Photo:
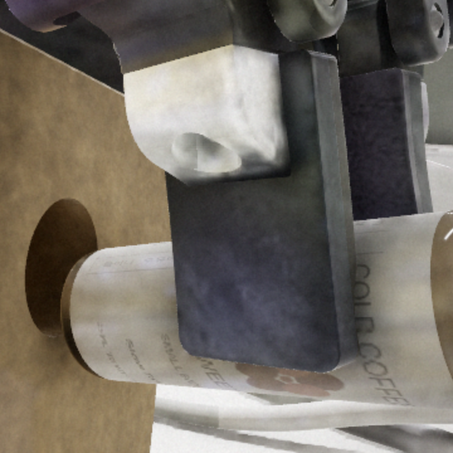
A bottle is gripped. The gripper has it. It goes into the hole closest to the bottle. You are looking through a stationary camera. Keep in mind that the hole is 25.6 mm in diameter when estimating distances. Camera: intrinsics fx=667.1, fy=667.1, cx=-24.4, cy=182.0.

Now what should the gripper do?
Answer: Tilt the bottle's rear end 9.1° down in the image and 15.5° farther from the camera, pivoting on its leading end. Shift the bottle 7.2 mm up in the image and 8.7 mm closer to the camera. Then push it straight in.

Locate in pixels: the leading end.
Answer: [100, 313]

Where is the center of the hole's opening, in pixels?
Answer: [64, 267]

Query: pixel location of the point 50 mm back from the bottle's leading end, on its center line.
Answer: [388, 310]

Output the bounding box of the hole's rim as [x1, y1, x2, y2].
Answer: [24, 198, 97, 337]

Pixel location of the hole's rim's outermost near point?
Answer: [26, 259]

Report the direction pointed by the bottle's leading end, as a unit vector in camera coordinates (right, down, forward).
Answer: [-0.61, 0.16, 0.78]

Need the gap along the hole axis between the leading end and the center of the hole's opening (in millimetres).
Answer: 4.0 mm

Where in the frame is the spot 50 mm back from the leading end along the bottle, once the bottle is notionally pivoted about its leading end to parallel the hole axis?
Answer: [415, 374]

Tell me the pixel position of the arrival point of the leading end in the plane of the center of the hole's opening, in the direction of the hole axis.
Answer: [81, 309]
